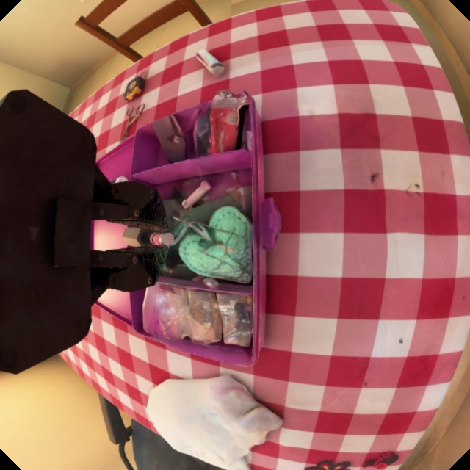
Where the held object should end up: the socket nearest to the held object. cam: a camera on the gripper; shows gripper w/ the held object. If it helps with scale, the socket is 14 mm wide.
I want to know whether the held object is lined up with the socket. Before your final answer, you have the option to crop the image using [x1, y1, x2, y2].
[120, 180, 220, 280]
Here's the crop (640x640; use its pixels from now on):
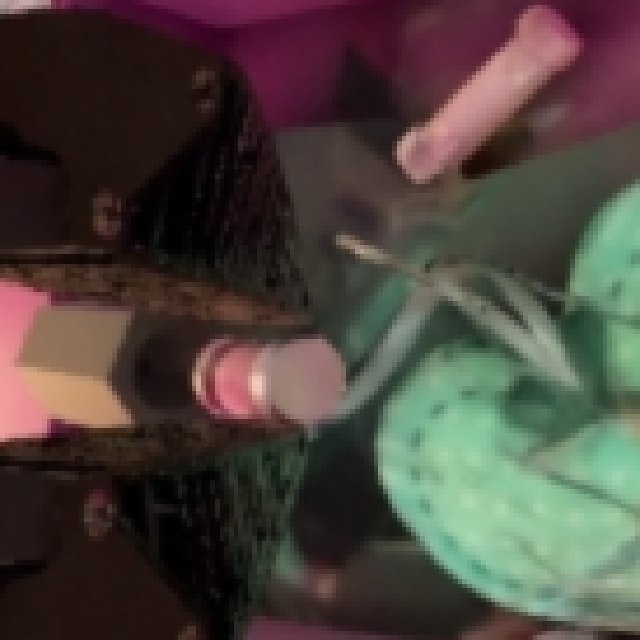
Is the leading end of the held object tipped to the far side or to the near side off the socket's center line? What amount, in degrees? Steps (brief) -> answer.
If it were straight, the held object would be seen about 31° from end-on
It's seen about 16° from end-on
Its back end leans 31 - 16 = 15° to the near side, so its leading end points to the far side
Answer: far side, 15°
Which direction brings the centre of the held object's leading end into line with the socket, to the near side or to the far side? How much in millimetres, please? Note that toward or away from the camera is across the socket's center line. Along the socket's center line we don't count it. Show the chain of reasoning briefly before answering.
Leading end at (229, 377), socket at (169, 371)
Gap along the axis ≈ 17.1 mm
Pushed straight in, it lands at (178, 370)
Its miss has a component of 9.0 px to the far side
Scale that way ≈ 5.1 px/mm
Offset = 9.0 / 5.1 = 1.8 mm
Answer: near side, 1.8 mm
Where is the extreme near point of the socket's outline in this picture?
(132, 366)
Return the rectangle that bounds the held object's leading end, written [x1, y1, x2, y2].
[191, 337, 266, 416]
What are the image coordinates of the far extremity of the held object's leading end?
(266, 382)
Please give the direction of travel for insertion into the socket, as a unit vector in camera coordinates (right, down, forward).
[-0.78, -0.05, 0.62]
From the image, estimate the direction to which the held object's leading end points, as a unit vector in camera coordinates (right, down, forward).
[-0.59, -0.04, 0.81]
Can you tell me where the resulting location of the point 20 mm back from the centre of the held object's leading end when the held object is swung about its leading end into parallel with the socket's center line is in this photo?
(298, 386)
